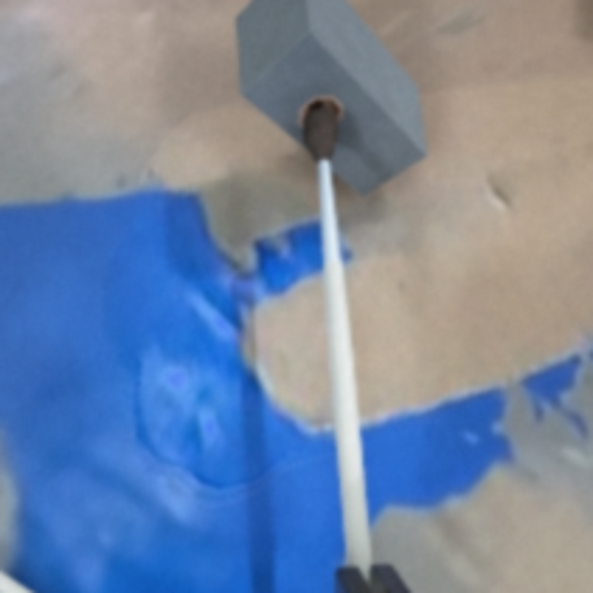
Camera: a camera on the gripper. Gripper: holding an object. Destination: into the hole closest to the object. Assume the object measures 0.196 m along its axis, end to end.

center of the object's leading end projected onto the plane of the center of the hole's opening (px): (318,107)

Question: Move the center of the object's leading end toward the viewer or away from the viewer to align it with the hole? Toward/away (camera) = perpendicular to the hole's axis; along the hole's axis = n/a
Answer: away

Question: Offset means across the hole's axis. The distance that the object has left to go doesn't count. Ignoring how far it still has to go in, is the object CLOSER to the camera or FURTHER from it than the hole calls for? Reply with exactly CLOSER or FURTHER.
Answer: CLOSER
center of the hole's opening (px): (320,115)
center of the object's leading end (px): (319,113)
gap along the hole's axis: 2.5 mm
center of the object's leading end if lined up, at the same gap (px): (321,121)
